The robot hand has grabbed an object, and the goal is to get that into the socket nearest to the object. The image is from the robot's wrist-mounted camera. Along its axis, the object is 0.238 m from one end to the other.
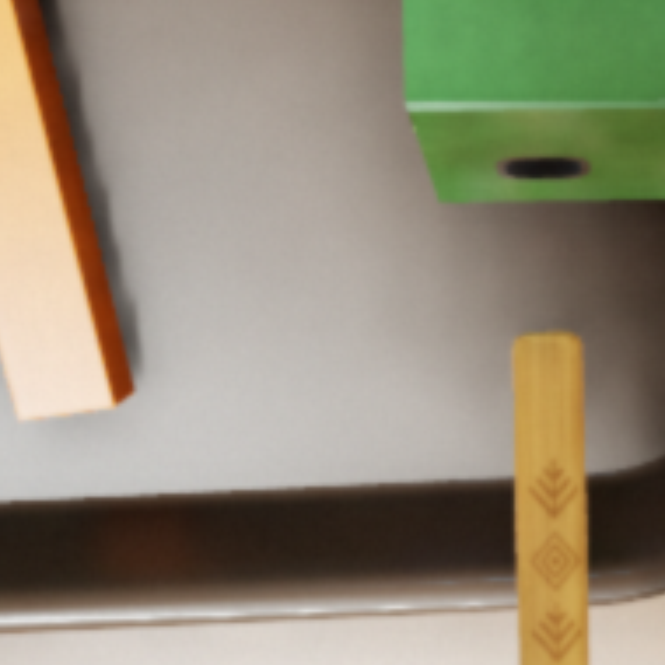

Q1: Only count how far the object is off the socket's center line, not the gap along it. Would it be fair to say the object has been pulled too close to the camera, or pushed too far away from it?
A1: pulled
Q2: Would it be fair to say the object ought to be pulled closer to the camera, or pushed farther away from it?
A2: pushed
